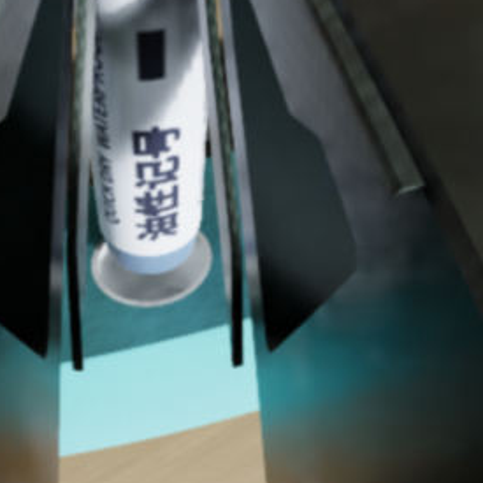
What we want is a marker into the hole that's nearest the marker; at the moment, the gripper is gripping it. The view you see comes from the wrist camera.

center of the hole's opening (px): (151, 259)
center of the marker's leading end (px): (150, 243)
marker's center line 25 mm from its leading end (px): (147, 156)
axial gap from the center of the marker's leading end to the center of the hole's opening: 0.7 mm
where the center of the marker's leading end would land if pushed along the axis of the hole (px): (151, 245)

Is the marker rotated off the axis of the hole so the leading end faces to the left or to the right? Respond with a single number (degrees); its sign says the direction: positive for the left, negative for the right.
5

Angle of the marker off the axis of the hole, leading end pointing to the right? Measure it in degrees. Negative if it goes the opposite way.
-5

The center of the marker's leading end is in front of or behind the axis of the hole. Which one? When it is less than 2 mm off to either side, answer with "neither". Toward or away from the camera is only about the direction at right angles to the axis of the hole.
behind

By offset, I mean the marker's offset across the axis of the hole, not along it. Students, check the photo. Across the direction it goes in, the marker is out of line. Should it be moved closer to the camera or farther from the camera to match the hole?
Closer

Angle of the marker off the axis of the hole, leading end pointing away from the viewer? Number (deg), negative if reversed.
2

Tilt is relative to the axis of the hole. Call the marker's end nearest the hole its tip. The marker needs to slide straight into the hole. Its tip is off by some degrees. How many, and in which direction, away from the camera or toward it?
2 degrees, away from the camera.
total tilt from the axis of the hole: 5 degrees
